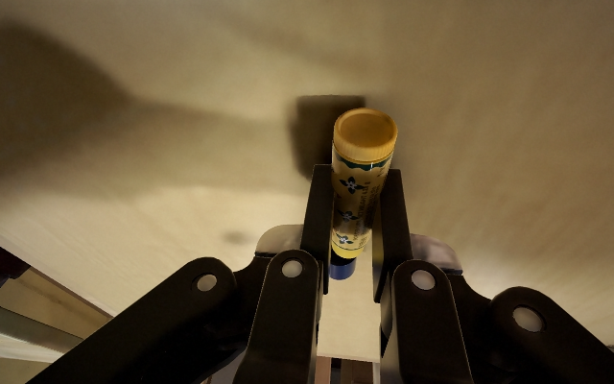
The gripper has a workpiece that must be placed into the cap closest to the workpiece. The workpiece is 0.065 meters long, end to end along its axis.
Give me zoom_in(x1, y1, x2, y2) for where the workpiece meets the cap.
zoom_in(280, 160, 400, 280)
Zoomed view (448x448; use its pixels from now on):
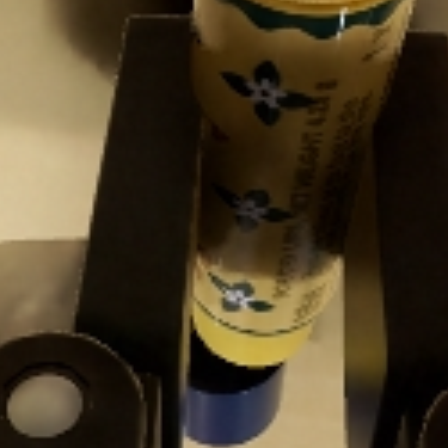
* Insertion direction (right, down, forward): [0.07, 0.66, 0.75]
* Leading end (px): [251, 316]
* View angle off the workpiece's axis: 27°
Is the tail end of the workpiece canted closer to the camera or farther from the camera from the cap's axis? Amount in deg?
Closer, 5°
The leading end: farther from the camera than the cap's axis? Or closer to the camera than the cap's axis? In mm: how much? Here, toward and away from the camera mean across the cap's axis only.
Closer, 0.2 mm
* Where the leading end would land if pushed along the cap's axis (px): [250, 336]
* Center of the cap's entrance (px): [220, 332]
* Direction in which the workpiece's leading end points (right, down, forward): [0.04, 0.59, 0.80]
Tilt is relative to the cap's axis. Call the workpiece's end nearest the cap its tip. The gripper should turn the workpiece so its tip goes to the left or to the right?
So the tip goes to the right.
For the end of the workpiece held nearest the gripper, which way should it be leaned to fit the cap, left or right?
left
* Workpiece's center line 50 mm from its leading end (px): [296, 24]
